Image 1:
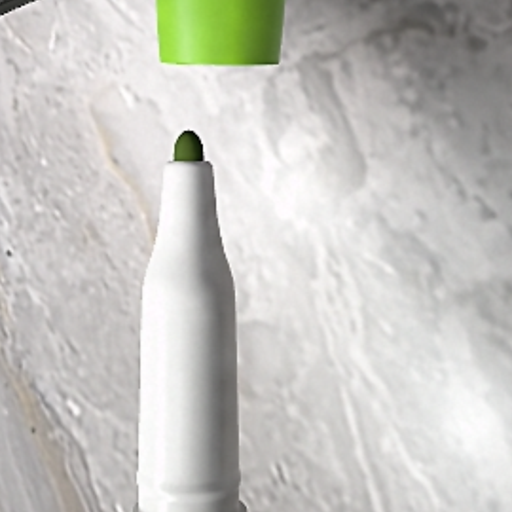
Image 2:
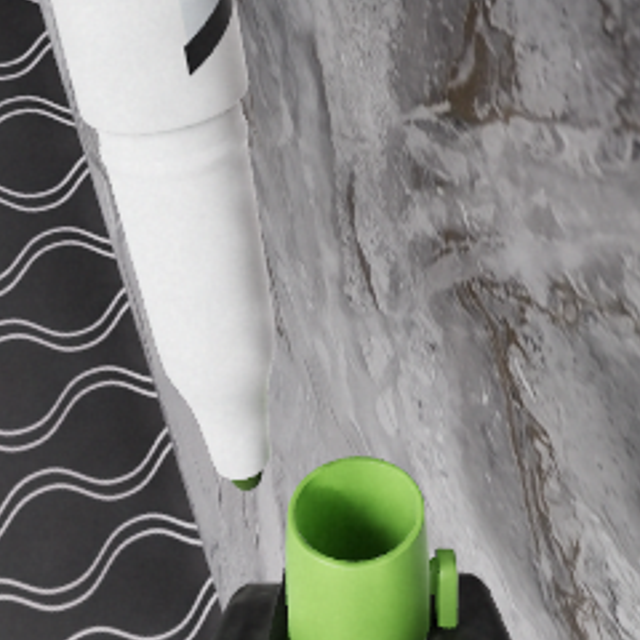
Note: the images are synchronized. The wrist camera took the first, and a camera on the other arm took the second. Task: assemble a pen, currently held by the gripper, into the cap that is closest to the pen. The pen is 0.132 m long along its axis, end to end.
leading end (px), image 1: (188, 129)
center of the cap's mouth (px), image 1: (219, 63)
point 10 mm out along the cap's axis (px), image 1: (218, 172)
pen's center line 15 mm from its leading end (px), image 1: (188, 306)
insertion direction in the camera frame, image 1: [0.01, -0.99, -0.13]
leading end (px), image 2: (249, 487)
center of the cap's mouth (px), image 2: (356, 508)
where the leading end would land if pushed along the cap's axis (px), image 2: (254, 538)
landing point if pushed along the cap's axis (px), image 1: (189, 65)
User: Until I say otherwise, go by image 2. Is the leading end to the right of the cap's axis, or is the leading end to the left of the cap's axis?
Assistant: left
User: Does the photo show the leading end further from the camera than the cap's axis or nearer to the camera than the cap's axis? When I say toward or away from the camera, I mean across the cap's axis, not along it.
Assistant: nearer
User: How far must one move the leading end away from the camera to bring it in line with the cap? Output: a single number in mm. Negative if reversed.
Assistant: 1.6
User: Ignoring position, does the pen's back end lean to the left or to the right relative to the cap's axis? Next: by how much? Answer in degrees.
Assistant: 5° left
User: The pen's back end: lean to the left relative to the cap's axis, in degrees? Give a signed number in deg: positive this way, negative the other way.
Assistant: 5
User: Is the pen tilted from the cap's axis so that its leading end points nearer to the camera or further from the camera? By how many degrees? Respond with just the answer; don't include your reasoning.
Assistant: 1° nearer
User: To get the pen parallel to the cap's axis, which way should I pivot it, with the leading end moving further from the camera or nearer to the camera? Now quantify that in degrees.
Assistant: 1° further
